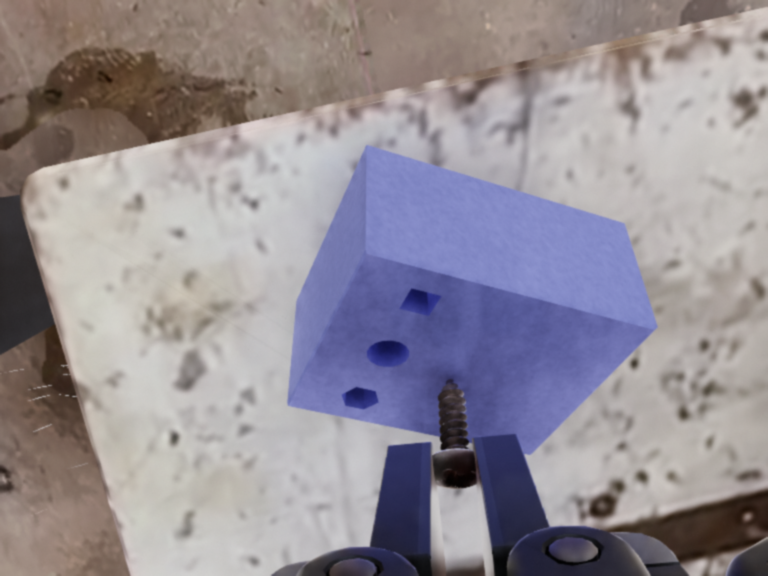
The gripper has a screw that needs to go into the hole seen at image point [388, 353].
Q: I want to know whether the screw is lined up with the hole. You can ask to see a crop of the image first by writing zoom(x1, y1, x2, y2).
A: zoom(250, 276, 550, 576)
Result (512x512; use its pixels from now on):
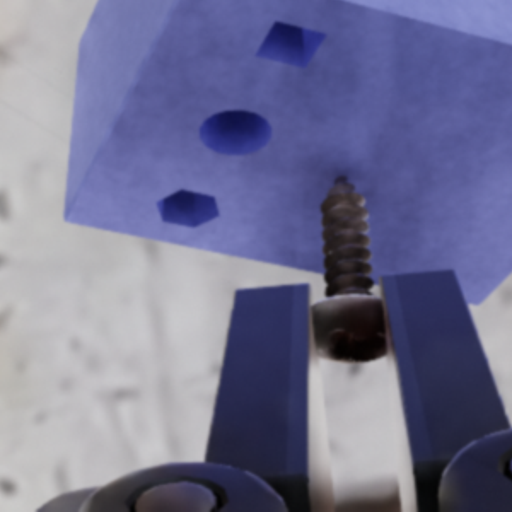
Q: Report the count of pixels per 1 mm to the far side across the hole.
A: 7.0
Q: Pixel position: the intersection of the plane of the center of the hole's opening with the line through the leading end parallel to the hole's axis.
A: (340, 177)
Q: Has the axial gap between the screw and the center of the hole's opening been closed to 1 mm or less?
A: yes
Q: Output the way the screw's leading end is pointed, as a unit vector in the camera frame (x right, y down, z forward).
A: [0.00, -0.77, 0.63]
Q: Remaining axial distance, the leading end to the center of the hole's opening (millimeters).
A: 0.2 mm
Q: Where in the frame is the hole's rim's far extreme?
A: (237, 155)
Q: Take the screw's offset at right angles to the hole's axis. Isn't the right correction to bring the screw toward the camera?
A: Yes
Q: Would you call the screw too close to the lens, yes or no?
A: No
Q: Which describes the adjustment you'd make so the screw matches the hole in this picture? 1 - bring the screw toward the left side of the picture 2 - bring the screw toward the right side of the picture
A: 1
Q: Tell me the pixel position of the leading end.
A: (341, 179)
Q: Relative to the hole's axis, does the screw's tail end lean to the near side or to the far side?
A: far side
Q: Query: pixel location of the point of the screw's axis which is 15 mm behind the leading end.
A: (350, 329)
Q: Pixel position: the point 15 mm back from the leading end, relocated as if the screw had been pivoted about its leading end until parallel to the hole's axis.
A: (352, 323)
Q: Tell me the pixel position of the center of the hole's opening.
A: (235, 133)
